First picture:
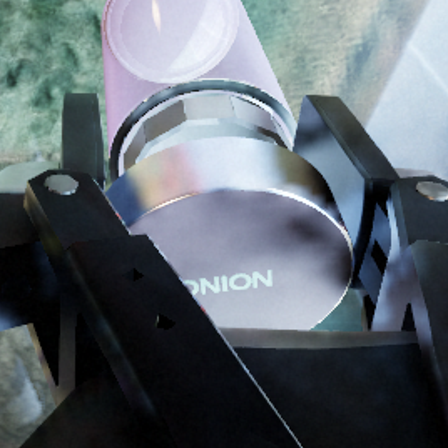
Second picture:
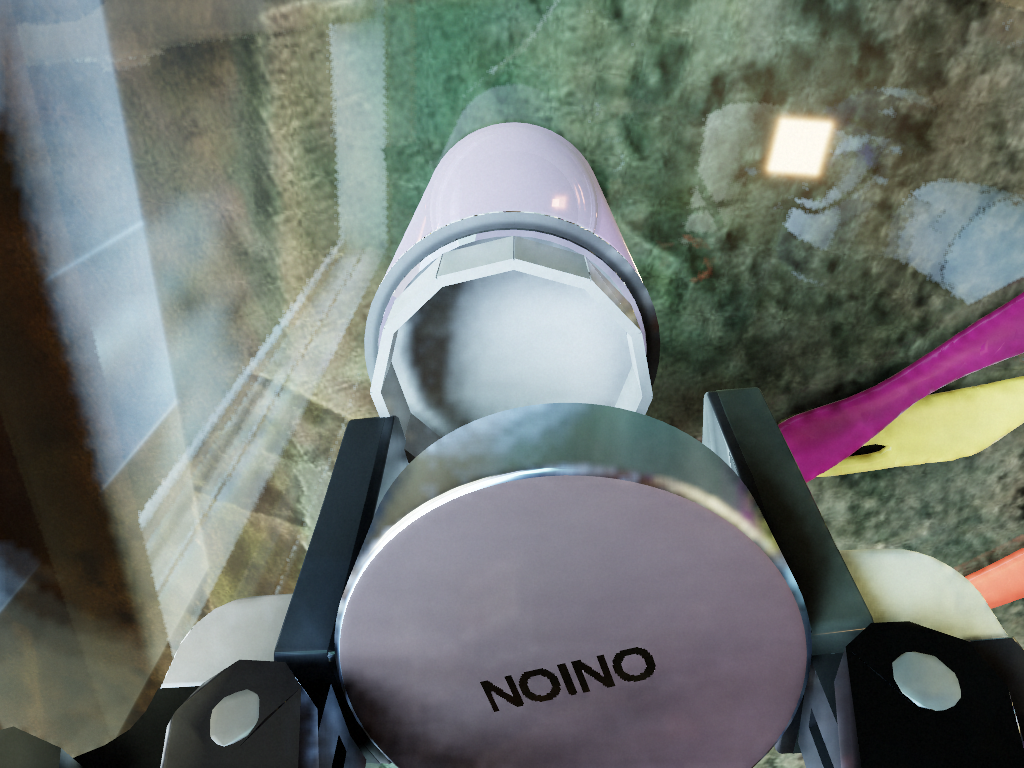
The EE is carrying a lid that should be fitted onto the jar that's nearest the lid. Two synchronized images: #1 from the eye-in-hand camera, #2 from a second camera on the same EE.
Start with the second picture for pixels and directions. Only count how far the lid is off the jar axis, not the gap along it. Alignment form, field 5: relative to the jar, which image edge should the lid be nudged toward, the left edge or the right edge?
Left edge
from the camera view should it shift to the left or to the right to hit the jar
to the left
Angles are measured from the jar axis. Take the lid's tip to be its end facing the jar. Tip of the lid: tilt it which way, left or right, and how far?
2° to the left
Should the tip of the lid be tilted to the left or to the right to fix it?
The tip should be tilted to the left.
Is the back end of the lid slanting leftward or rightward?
It slants leftward.
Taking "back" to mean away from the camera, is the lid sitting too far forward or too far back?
too far back
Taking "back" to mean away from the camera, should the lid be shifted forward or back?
forward
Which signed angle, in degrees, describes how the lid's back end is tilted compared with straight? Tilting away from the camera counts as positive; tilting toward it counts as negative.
-6°
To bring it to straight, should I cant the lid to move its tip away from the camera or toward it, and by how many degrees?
Tip toward the camera, 6°
